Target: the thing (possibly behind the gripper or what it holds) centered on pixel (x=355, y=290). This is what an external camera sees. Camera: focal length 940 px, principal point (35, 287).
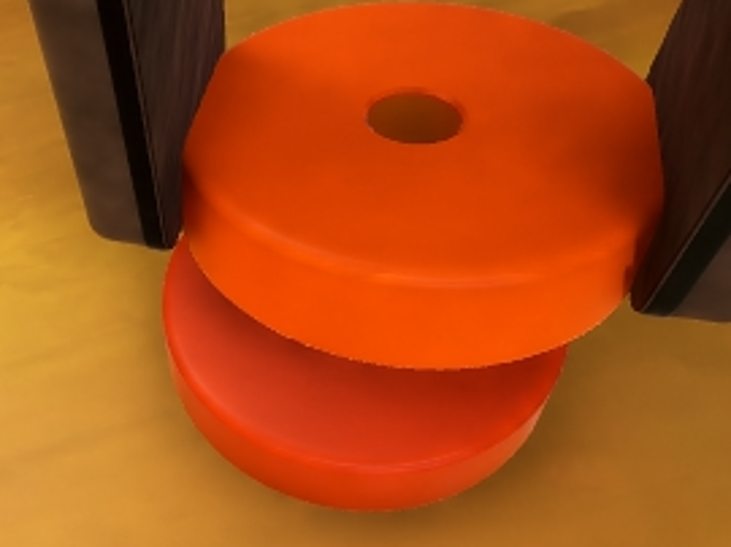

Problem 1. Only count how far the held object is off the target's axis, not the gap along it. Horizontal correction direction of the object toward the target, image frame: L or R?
L

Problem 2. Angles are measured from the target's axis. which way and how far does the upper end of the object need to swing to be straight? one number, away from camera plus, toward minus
-11°

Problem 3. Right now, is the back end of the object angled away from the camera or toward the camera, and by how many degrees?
Away from the camera, 11 degrees

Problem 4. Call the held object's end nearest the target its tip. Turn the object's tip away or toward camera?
away

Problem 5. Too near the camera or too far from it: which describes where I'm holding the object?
Too far from it.

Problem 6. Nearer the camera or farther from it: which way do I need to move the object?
Nearer the camera.
